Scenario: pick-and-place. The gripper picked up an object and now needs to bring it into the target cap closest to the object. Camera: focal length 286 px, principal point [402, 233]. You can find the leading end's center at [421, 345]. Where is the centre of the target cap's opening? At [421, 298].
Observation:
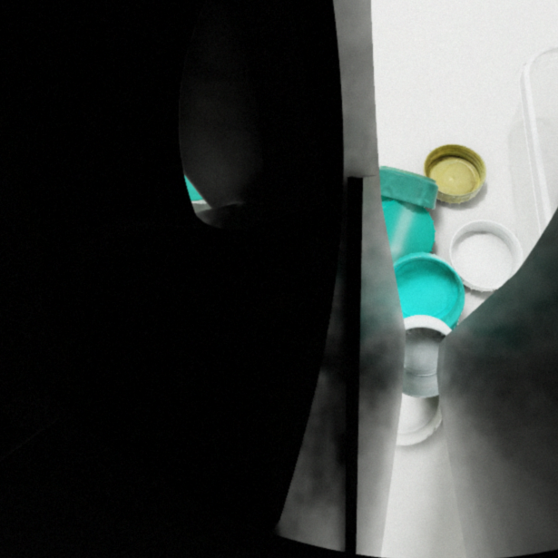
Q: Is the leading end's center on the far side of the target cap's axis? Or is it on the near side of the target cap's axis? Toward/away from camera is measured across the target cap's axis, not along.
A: far side
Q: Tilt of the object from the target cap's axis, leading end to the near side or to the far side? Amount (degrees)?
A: 0°
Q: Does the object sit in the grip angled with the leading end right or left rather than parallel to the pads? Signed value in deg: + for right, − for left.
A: 2
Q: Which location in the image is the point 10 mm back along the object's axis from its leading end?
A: [421, 362]
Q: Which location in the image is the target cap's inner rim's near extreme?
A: [421, 258]
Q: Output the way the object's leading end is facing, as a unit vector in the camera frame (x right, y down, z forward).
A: [0.07, -0.21, 0.98]
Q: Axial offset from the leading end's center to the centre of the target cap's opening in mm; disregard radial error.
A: 29.5 mm
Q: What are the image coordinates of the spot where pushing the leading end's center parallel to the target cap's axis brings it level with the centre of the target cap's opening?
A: [421, 308]
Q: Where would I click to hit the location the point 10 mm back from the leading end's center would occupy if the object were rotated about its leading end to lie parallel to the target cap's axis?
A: [421, 362]
